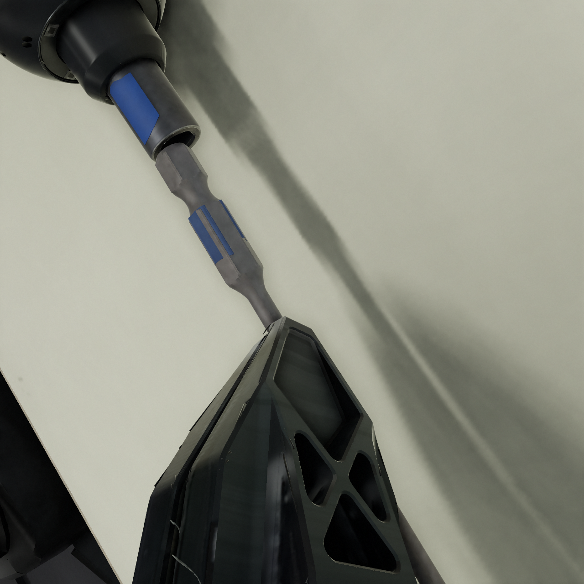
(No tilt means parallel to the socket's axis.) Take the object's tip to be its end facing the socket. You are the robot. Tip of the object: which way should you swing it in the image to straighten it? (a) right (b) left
b
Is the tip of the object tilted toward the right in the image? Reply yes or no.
yes
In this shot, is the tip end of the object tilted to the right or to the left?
It's tilted to the right.
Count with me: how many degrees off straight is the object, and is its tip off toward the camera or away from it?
3 degrees, away from the camera.
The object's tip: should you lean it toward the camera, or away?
toward
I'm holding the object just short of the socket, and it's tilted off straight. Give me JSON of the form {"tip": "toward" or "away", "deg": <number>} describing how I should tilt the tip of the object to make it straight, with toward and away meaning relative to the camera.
{"tip": "toward", "deg": 3}
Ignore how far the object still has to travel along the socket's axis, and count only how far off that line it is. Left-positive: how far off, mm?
2 mm
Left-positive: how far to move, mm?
-2 mm
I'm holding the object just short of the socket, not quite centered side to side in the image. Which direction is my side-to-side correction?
Rightward.
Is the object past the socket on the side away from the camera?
No
